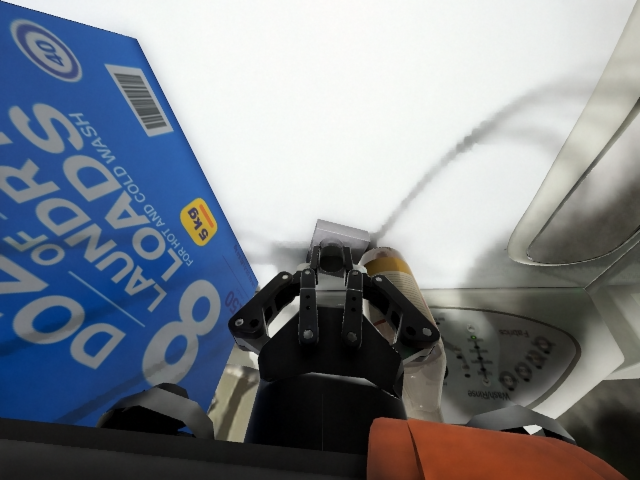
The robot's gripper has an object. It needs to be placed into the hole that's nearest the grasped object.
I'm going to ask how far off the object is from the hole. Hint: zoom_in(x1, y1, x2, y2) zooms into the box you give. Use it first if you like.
zoom_in(280, 190, 380, 290)
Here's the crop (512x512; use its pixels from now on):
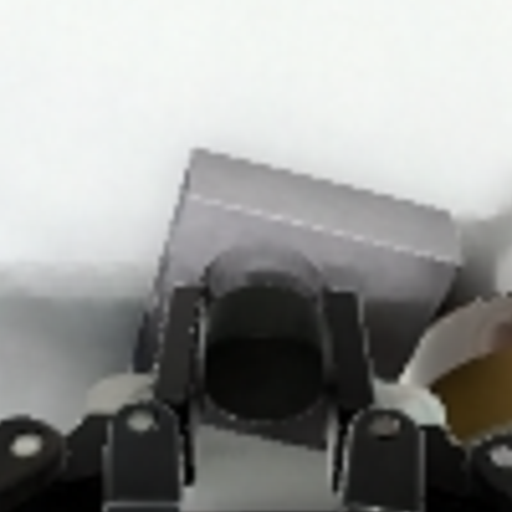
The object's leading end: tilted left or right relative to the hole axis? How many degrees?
0°
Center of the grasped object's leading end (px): [263, 332]
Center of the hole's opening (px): [262, 293]
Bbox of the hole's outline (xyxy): [199, 242, 325, 339]
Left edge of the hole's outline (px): [199, 291]
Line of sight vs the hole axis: 40°
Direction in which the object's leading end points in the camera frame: [0.06, -0.64, 0.77]
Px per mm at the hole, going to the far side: 3.3
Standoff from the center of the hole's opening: 16 mm
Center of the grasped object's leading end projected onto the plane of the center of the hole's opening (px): [264, 286]
